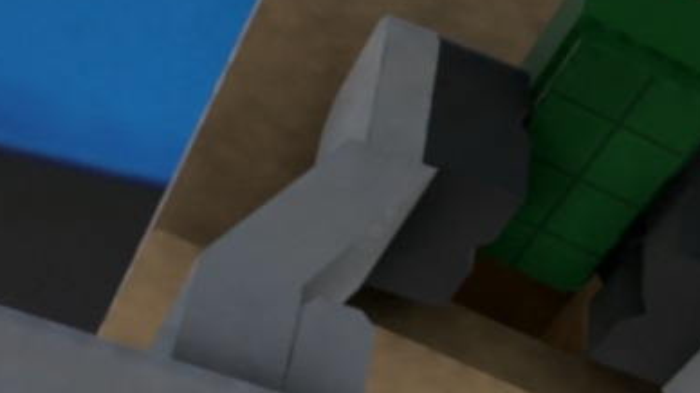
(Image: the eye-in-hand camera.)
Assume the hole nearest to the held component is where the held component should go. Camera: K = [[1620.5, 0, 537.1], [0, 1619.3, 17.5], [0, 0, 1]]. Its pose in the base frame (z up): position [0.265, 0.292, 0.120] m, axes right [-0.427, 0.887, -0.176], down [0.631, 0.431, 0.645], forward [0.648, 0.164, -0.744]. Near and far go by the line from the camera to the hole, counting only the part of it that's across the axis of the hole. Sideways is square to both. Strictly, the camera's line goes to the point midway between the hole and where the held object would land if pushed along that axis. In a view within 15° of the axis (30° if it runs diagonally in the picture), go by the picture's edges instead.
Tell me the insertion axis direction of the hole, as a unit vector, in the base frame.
[1.00, 0.00, 0.00]

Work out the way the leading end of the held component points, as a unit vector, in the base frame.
[1.00, 0.00, 0.03]

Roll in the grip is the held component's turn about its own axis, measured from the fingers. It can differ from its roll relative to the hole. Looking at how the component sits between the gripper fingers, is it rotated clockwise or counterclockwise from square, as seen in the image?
Clockwise

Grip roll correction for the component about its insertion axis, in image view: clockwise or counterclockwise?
counterclockwise

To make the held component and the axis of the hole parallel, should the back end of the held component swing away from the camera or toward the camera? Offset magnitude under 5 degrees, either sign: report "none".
none

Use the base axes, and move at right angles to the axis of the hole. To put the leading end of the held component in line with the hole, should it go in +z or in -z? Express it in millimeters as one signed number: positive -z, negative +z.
-1.4

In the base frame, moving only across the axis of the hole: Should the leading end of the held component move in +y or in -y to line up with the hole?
+y

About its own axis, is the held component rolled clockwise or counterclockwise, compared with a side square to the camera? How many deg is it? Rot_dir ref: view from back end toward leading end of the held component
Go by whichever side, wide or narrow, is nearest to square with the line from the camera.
Counterclockwise, 15.7 degrees

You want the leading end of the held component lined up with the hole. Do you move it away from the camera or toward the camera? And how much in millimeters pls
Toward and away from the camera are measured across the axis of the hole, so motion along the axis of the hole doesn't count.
Toward, 0.7 mm

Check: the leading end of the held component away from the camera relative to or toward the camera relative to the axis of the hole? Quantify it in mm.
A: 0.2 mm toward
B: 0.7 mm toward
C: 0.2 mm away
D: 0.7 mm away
D
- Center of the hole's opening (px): (519, 267)
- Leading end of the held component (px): (515, 232)
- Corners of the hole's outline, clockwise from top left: (449, 174), (613, 250), (591, 364), (416, 285)
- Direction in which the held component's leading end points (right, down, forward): [-0.43, 0.65, 0.63]
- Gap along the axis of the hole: 3.0 mm
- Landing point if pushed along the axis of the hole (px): (503, 248)
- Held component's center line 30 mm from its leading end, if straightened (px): (659, 44)
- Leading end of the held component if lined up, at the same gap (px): (531, 251)
